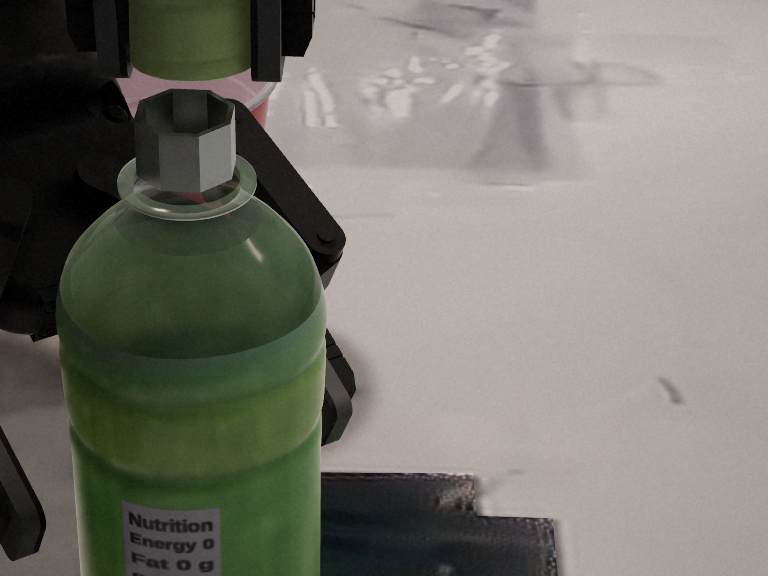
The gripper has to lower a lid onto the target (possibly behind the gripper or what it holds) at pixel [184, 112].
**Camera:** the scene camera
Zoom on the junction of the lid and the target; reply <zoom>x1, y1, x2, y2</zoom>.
<zoom>80, 0, 290, 210</zoom>
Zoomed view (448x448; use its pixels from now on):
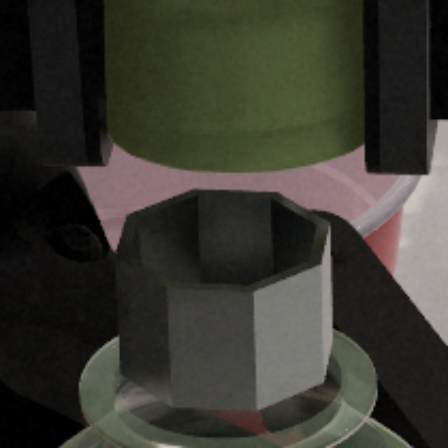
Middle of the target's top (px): (223, 239)
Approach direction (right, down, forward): [-0.02, 0.83, 0.55]
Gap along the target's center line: 1.09 cm
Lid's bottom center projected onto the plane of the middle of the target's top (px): (244, 212)
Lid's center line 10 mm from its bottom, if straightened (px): (239, 39)
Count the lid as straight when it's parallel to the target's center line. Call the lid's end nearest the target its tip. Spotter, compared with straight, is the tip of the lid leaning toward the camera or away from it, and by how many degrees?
Toward the camera, 6.1°
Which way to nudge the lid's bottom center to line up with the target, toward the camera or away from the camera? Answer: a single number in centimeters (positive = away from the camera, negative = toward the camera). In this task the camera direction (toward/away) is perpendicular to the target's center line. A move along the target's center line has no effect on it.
-0.58
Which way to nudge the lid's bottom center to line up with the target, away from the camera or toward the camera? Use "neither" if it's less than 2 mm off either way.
Toward
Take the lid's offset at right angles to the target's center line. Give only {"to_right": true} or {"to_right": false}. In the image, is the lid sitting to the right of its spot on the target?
{"to_right": true}
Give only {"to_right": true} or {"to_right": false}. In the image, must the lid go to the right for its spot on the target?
{"to_right": false}
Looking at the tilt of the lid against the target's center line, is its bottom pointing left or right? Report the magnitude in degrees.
Left, 0.4 degrees
